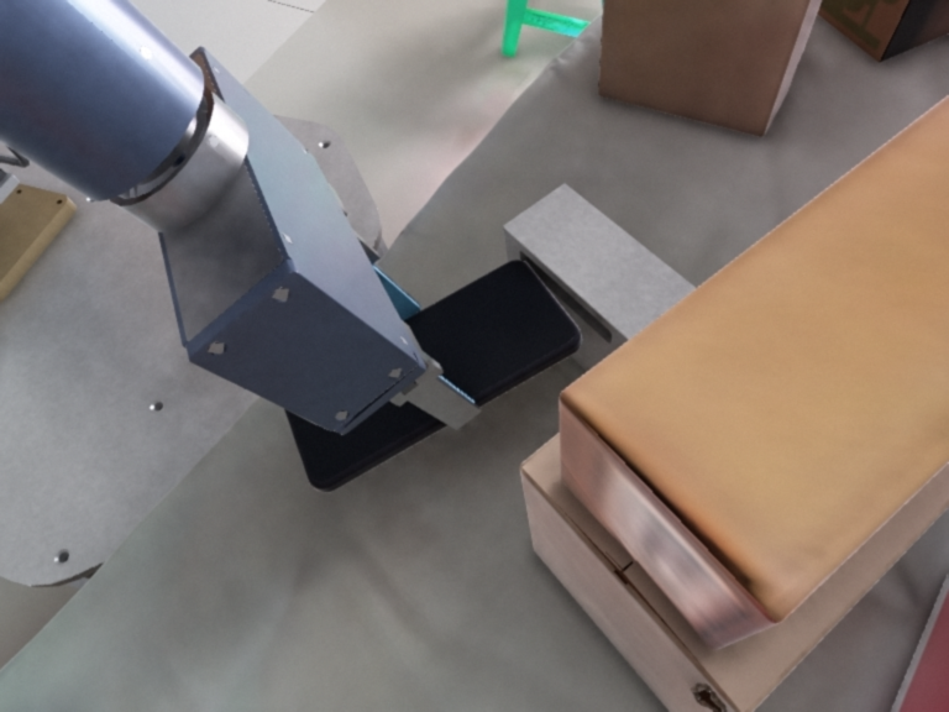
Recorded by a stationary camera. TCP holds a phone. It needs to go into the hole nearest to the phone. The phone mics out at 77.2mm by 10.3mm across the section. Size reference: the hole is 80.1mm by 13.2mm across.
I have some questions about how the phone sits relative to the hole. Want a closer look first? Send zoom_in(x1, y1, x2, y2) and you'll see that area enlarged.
zoom_in(230, 152, 790, 712)
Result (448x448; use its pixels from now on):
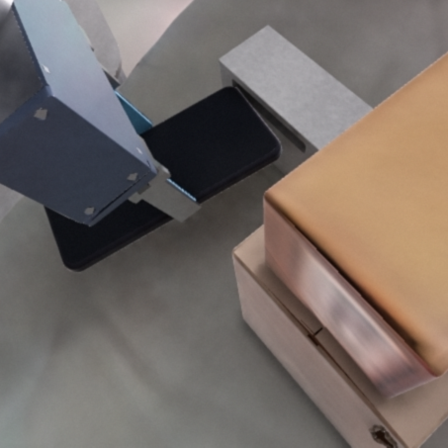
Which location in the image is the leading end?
(258, 116)
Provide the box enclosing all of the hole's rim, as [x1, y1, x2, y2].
[231, 77, 306, 154]
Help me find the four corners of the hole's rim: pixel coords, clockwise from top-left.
(231, 77), (306, 145), (304, 154), (232, 88)
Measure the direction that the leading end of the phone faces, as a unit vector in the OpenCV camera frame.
[0.87, -0.49, 0.06]
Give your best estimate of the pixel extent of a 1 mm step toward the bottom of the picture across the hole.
1.4
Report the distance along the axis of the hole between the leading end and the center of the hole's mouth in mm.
7.4 mm
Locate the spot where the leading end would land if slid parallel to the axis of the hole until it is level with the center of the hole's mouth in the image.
(266, 110)
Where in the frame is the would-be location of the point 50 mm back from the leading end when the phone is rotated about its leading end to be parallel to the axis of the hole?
(205, 156)
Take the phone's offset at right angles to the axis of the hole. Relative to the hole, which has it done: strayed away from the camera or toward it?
toward
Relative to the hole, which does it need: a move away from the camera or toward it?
away
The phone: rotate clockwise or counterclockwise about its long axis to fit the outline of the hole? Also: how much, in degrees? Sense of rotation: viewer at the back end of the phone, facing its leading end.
clockwise, 9°
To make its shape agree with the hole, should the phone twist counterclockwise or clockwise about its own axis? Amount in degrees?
clockwise, 9°
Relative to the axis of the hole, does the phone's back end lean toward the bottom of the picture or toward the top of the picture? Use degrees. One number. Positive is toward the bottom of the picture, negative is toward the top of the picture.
-7
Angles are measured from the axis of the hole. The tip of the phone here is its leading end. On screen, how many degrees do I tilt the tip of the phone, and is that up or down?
7°, up
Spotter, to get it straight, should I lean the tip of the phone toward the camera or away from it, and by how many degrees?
Away from the camera, 9°
